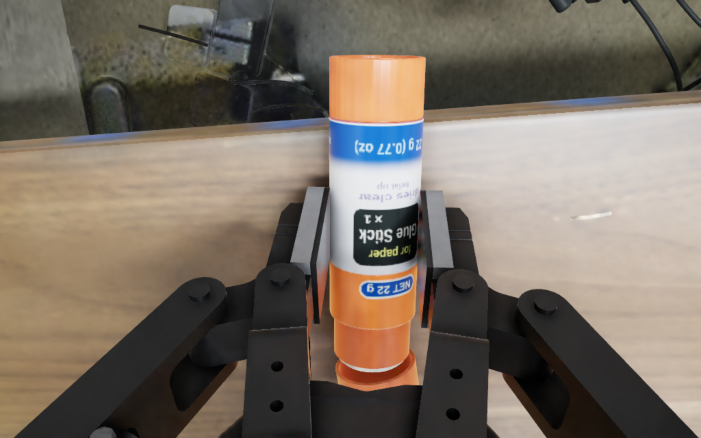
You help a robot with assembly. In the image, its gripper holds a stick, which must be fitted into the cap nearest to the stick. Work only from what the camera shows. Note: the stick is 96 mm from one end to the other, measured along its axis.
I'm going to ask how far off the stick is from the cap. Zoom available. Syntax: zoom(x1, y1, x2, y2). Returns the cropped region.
zoom(190, 58, 570, 438)
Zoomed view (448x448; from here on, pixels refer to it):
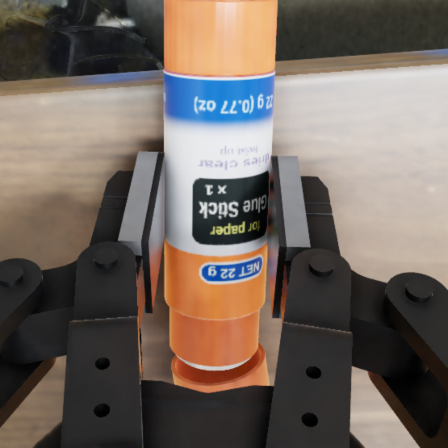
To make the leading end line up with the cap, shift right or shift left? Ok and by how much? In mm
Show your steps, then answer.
Leading end at (213, 350), cap at (217, 357)
Gap along the axis ≈ 4.9 mm
Pushed straight in, it lands at (216, 365)
Its miss has a component of 2.8 px left
Scale that way ≈ 3.49 px/mm
Offset = 2.8 / 3.49 = 0.8 mm
=> 0.8 mm right
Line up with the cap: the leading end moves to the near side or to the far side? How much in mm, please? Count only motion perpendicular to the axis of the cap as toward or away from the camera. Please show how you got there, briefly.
Leading end at (213, 350), cap at (217, 357)
Gap along the axis ≈ 4.9 mm
Pushed straight in, it lands at (216, 365)
Its miss has a component of 7.0 px to the near side
Scale that way ≈ 1.86 px/mm
Offset = 7.0 / 1.86 = 3.8 mm
=> 3.8 mm to the far side
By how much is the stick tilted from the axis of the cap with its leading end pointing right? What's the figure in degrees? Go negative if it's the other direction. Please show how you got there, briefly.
Leading end at (213, 350)
50 mm back along its center line: (217, 180)
If it were straight, that would be at (185, 182)
The difference has a component of 31.7 px right
At about 3.85 px/mm, that's 31.7 / 3.85 = 8.2 mm
Its rear end leans asin(8.2 / 50) = 9° that way, so its leading end points left
=> -9
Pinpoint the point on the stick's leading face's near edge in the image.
(217, 372)
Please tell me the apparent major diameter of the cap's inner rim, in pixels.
87
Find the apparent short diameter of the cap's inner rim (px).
46
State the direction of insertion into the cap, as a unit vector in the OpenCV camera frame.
[0.16, 0.94, 0.29]
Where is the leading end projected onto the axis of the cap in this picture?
(215, 343)
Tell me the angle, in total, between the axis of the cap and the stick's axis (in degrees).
10
